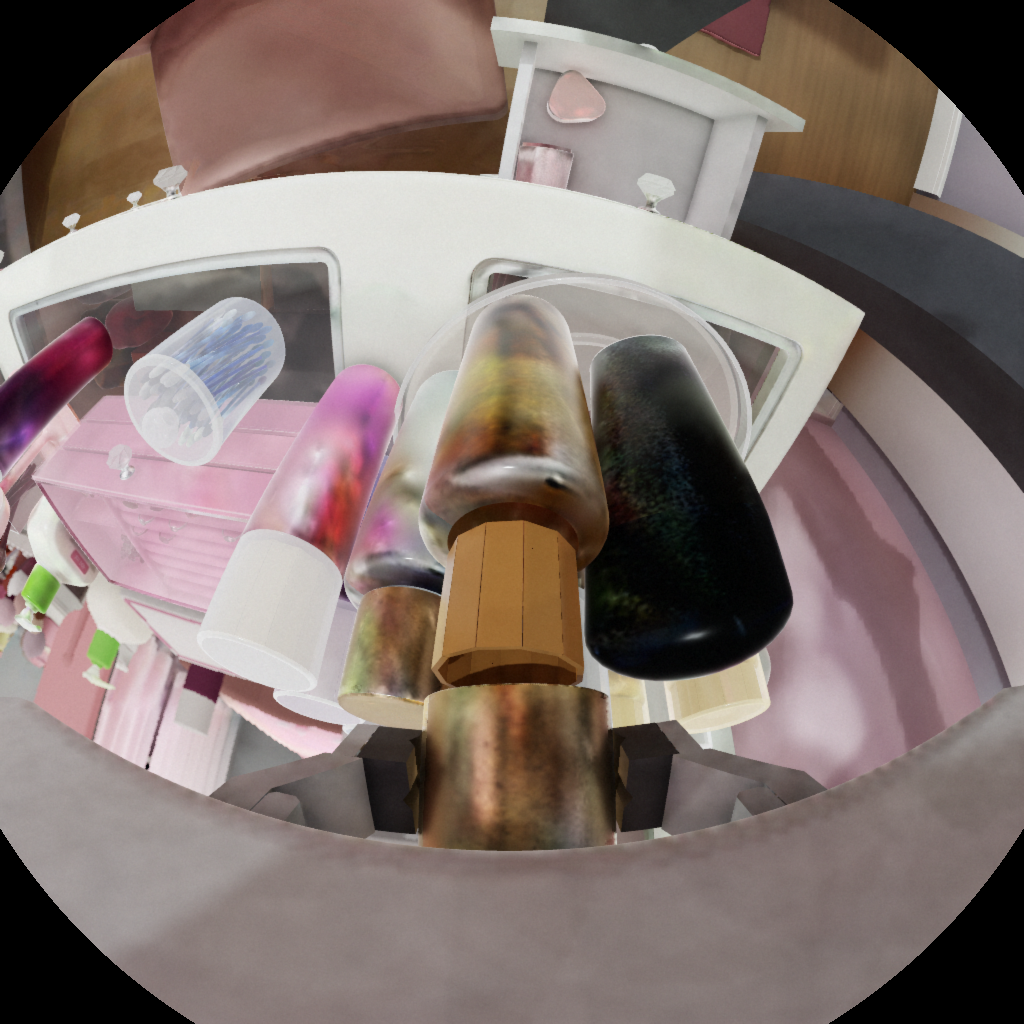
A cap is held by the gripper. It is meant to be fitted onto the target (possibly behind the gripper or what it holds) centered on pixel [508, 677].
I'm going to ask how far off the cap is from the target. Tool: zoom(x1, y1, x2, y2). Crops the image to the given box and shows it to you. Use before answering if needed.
zoom(370, 560, 710, 900)
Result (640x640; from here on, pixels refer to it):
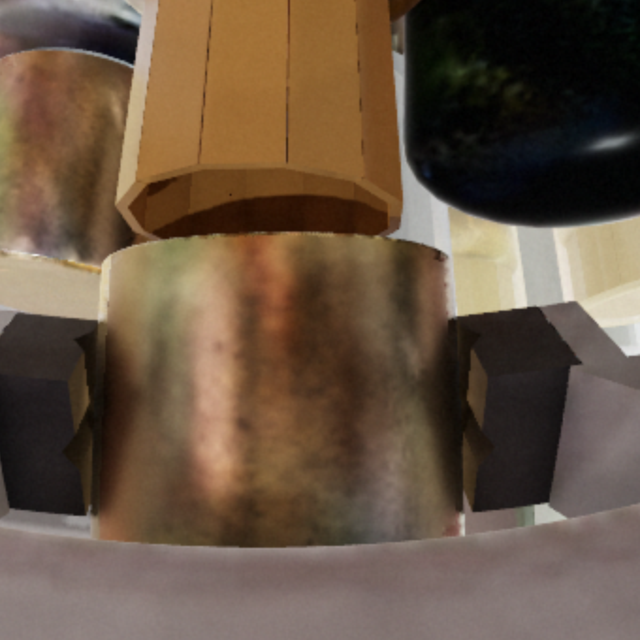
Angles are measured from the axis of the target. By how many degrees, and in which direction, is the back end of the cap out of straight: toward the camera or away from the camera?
4.9°, away from the camera
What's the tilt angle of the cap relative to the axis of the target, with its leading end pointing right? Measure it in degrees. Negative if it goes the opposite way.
-1.2
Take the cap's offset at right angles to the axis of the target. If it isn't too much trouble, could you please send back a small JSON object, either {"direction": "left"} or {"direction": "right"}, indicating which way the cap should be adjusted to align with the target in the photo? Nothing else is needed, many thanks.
{"direction": "left"}
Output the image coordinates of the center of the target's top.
[260, 222]
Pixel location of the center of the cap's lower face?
[277, 274]
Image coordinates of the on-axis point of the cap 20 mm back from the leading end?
[278, 443]
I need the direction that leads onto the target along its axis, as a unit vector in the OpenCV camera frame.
[0.02, -0.73, 0.69]
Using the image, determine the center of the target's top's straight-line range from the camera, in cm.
9.5 cm
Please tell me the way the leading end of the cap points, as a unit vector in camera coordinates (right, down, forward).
[0.00, -0.78, 0.62]
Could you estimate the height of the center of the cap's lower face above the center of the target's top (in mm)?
6.6
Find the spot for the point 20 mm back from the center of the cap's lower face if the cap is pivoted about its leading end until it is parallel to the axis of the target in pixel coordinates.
[274, 443]
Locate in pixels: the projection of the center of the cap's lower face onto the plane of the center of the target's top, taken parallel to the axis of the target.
[278, 222]
